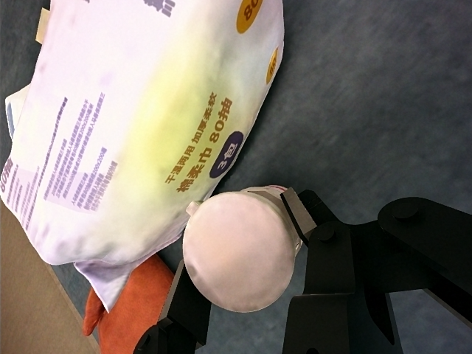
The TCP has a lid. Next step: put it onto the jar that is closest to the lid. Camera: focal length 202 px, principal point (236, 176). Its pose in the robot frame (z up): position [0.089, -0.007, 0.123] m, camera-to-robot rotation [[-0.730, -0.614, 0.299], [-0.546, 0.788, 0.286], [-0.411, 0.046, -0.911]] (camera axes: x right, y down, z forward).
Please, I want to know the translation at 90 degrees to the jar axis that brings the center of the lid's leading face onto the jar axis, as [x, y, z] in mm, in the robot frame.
[-0.6, -2.0, 0.0]

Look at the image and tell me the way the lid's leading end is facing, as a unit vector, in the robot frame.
[0.02, 0.15, -0.99]

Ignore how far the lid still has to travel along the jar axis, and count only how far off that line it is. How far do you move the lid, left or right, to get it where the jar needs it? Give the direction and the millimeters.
1.6 mm right

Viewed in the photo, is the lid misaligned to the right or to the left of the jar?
Left

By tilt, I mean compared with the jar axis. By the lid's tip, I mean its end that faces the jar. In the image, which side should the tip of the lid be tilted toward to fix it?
Right

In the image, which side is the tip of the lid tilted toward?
Left

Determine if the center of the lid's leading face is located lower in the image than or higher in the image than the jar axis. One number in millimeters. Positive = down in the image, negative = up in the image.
+1.2

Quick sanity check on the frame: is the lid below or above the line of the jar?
Below

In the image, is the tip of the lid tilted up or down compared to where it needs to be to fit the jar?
down

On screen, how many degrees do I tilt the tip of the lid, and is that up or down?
6.2°, up

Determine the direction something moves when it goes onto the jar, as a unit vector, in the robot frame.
[0.00, 0.00, -1.00]

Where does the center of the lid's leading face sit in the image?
(241, 243)

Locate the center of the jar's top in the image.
(256, 231)

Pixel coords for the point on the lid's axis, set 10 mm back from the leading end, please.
(235, 248)

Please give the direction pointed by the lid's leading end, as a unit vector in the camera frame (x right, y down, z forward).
[0.31, 0.06, 0.95]

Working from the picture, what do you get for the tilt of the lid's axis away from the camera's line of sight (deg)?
21.8

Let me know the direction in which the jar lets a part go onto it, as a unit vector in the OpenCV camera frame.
[0.41, -0.05, 0.91]

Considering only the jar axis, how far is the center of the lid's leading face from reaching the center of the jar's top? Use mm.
18.4 mm

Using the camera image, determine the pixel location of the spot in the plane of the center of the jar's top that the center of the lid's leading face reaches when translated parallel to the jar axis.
(253, 232)

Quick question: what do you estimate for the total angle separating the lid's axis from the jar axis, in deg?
8.8
